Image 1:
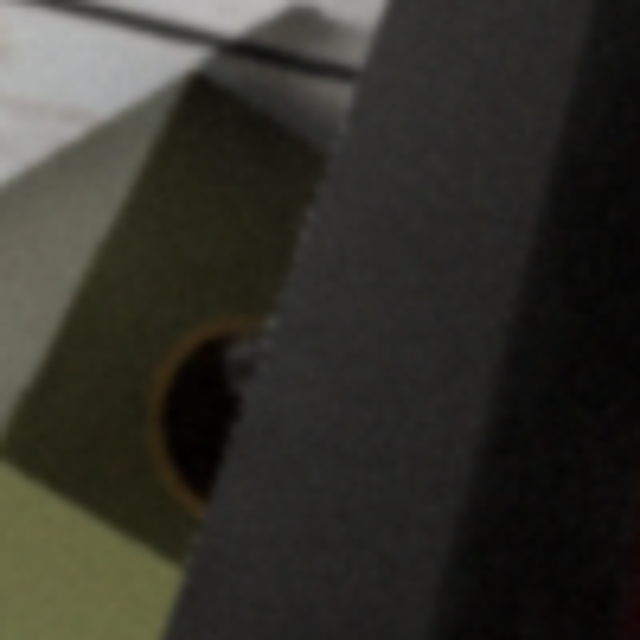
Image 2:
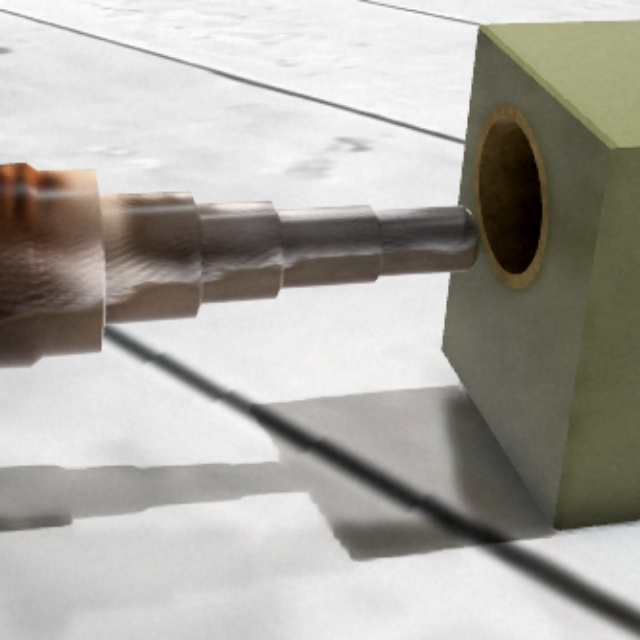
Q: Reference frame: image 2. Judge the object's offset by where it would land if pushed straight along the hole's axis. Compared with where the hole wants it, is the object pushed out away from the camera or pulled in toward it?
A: Pulled in

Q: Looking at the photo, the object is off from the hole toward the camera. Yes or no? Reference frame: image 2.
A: Yes

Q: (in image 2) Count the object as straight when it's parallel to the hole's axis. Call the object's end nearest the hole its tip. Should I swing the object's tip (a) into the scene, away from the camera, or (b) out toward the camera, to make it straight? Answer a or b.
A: a

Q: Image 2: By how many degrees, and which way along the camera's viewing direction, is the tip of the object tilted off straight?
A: 4° toward the camera

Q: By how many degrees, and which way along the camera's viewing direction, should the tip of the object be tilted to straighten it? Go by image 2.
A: 4° away from the camera

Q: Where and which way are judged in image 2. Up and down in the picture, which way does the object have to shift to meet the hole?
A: Up
